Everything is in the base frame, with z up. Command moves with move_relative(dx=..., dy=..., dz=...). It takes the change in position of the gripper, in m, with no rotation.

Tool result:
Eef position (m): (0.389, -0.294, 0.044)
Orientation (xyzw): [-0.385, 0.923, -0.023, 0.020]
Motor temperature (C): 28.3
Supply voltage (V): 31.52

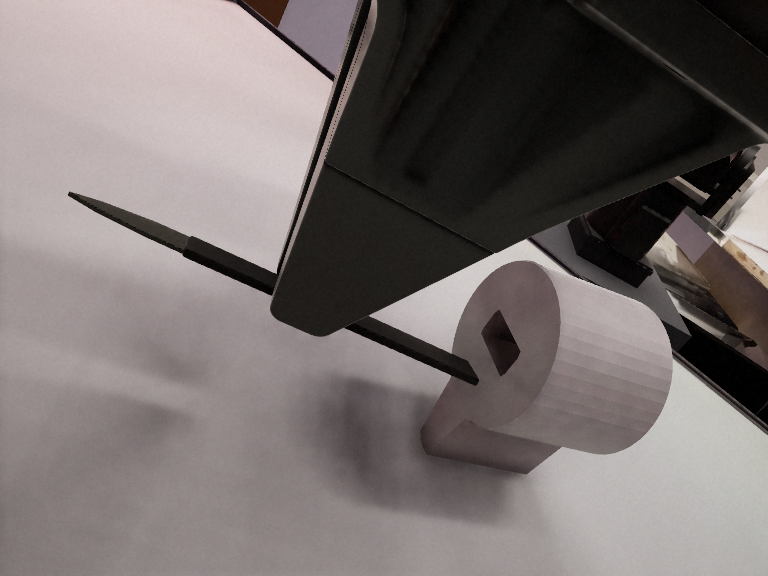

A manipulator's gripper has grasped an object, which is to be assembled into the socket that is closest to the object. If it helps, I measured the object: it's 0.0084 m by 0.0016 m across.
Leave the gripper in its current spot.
move_relative(dx=0.000, dy=0.000, dz=0.000)
